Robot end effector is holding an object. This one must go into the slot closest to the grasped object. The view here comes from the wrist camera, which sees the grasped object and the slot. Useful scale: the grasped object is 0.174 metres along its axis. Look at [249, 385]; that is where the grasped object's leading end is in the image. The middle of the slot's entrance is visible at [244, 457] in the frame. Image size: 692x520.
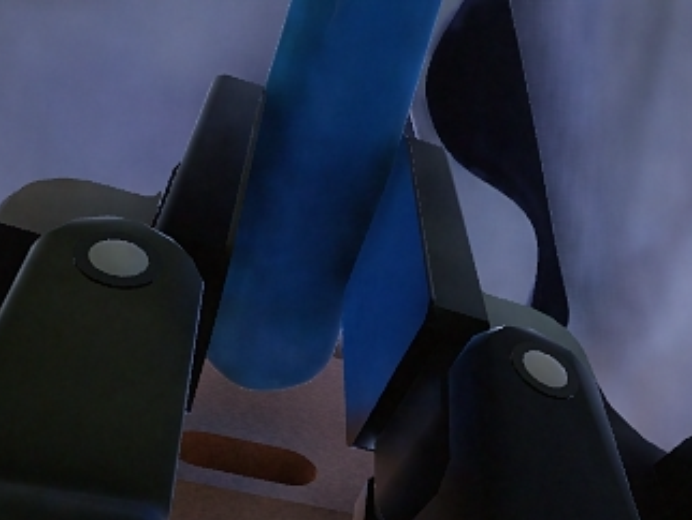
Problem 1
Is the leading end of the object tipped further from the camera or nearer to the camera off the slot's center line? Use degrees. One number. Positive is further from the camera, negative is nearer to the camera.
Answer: 15.2

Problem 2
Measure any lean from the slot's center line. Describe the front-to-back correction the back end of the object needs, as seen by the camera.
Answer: Leaning away from the camera

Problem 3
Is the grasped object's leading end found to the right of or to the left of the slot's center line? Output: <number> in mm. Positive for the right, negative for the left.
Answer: -2

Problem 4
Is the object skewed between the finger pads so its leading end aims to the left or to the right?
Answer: Right

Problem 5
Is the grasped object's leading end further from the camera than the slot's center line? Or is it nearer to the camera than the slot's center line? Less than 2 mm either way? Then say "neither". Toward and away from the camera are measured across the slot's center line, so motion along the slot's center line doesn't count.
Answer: Further

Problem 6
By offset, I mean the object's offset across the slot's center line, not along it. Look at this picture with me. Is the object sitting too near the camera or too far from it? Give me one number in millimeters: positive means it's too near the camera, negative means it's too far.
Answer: -14 mm
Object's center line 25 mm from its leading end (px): [285, 267]
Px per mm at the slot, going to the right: 6.1
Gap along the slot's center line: 6 mm
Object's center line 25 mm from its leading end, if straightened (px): [284, 250]
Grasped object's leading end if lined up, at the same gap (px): [252, 428]
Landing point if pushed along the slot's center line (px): [242, 411]
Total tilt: 15.3°
